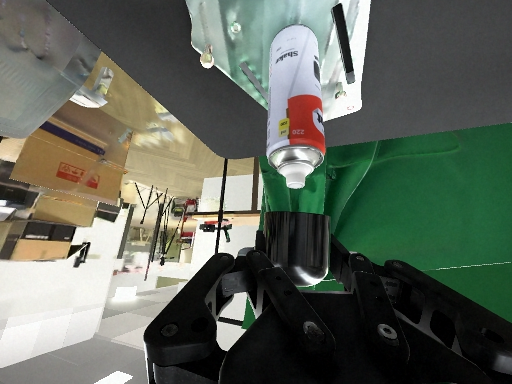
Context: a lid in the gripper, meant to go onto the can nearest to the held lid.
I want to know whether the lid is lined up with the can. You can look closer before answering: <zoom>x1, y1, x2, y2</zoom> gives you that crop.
<zoom>210, 120, 370, 280</zoom>
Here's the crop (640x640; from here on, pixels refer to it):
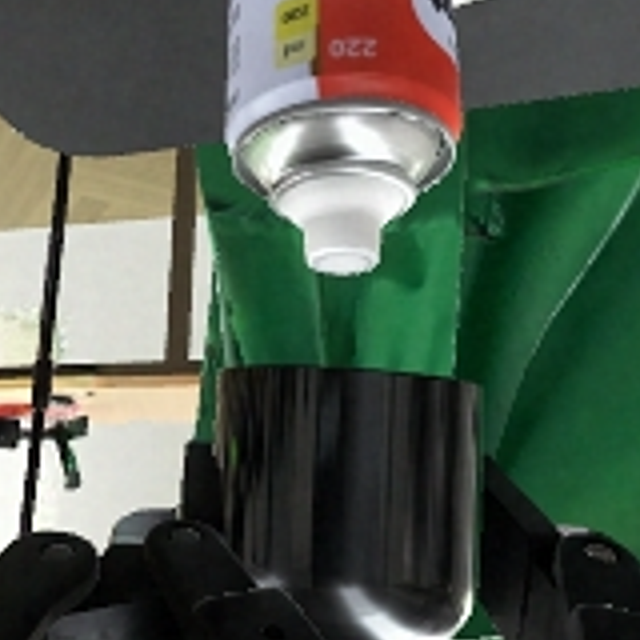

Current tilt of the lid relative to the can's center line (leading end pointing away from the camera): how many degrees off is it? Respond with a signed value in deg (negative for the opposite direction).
-6
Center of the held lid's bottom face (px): (346, 380)
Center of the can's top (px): (342, 264)
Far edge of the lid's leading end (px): (347, 389)
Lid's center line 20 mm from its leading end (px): (342, 478)
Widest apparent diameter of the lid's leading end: 266 px
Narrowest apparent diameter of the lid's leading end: 23 px
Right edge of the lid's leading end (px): (482, 388)
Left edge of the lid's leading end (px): (219, 372)
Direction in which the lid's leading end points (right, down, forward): [0.08, -0.98, 0.19]
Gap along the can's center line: 25.7 mm
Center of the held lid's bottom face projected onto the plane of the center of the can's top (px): (344, 264)
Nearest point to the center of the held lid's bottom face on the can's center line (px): (344, 380)
